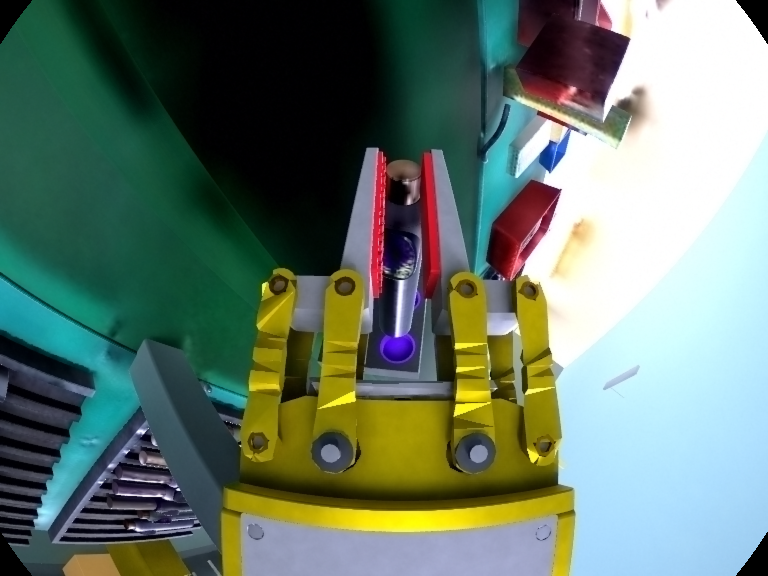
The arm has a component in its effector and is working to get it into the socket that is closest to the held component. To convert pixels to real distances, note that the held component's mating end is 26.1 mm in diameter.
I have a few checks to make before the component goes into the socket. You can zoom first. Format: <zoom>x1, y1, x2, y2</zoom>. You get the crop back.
<zoom>310, 220, 510, 420</zoom>
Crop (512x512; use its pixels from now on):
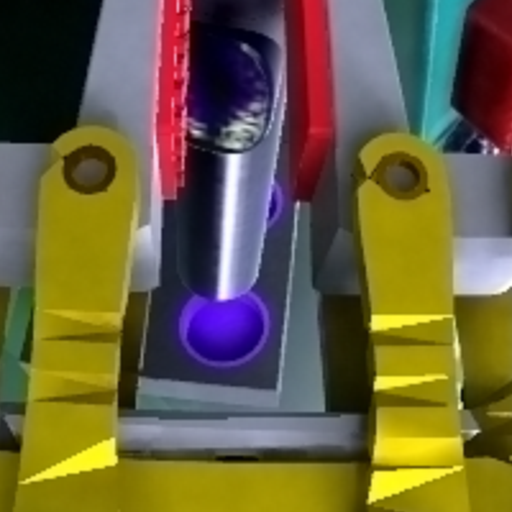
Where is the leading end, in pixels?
(217, 265)
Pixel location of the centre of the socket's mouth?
(224, 324)
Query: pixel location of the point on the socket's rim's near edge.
(230, 361)
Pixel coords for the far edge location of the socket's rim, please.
(217, 289)
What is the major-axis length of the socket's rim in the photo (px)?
80
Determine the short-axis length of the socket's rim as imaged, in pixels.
73
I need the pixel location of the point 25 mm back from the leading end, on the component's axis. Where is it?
(220, 227)
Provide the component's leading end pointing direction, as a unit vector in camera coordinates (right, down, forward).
[0.00, 0.54, 0.84]
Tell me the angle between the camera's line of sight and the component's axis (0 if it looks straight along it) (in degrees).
26
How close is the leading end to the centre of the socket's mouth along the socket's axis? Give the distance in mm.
Unclear from this far: about 58 to 91 mm. A closer look would settle it.
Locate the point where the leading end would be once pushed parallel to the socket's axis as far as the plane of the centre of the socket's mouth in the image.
(231, 341)
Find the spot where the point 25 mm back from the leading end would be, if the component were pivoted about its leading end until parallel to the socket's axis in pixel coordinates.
(211, 227)
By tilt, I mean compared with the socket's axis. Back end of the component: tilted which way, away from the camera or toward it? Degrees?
Toward the camera, 2°
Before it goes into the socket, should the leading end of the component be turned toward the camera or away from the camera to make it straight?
toward
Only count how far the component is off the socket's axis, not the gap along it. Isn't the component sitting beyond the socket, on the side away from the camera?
No
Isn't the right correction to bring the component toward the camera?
No
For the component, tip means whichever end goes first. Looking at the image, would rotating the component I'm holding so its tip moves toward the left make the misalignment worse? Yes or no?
Yes
